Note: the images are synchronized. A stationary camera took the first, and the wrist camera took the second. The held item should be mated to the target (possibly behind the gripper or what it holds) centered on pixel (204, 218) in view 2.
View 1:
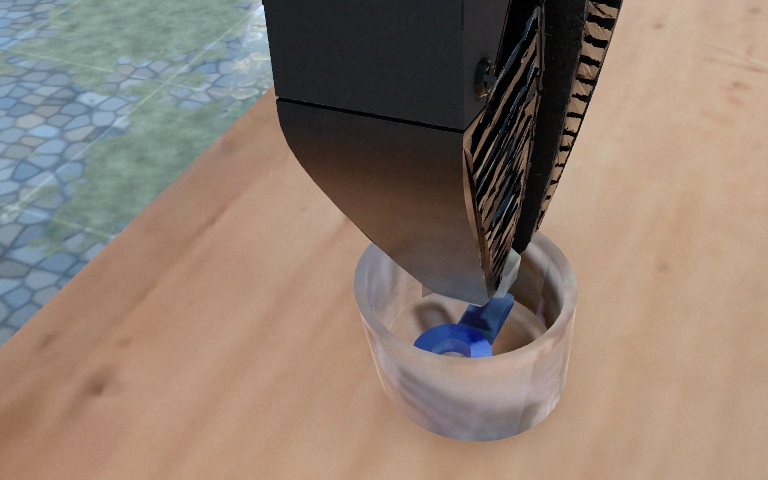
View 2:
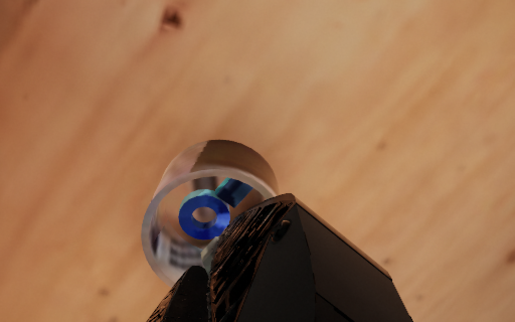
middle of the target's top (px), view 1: (451, 353)
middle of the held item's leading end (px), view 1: (481, 276)
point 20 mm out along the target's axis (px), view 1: (451, 279)
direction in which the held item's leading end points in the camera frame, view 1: [-0.06, 0.78, 0.62]
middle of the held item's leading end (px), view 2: (223, 254)
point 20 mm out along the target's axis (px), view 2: (203, 254)
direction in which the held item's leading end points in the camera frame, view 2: [-0.19, -0.40, 0.90]
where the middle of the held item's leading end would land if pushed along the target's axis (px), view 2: (222, 219)
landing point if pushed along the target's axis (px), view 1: (479, 349)
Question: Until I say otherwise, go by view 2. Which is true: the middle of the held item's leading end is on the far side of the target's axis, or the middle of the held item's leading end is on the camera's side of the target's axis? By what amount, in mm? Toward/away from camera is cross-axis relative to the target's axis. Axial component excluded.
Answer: 0 mm
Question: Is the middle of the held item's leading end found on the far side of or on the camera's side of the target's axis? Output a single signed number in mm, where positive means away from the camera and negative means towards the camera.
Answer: 0
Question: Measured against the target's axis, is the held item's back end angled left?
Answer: no
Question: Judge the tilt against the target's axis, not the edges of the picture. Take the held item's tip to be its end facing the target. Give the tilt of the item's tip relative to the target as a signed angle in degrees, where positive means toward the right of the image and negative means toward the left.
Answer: -7°
